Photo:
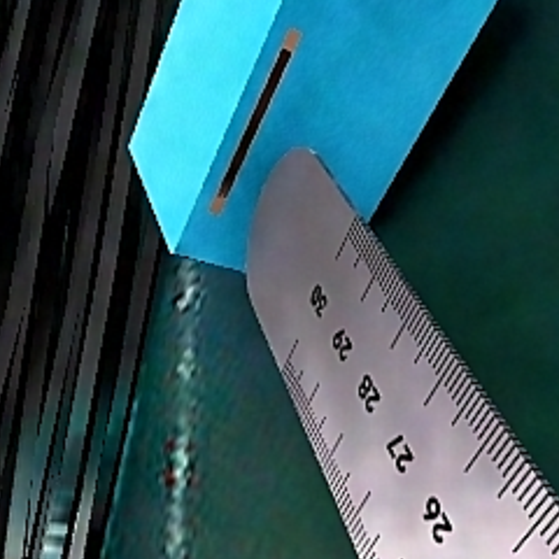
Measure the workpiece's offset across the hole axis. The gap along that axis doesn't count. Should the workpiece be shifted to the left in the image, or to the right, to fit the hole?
It should be shifted to the right.

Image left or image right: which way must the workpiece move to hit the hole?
Image right

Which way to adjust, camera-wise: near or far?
Near.

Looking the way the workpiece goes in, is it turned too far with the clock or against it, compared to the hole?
Against it

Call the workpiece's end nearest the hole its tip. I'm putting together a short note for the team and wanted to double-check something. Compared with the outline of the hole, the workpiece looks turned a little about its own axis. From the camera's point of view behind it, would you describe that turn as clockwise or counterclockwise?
Counterclockwise

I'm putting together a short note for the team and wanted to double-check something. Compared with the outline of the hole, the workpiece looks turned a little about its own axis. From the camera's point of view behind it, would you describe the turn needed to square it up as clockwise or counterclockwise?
Clockwise

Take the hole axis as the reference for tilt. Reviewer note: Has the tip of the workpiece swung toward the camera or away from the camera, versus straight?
The tip has swung 5° away from the camera.

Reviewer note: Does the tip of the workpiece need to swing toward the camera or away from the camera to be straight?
The tip needs to swing 5° toward the camera.

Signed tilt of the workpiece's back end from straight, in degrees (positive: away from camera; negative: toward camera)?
-5°
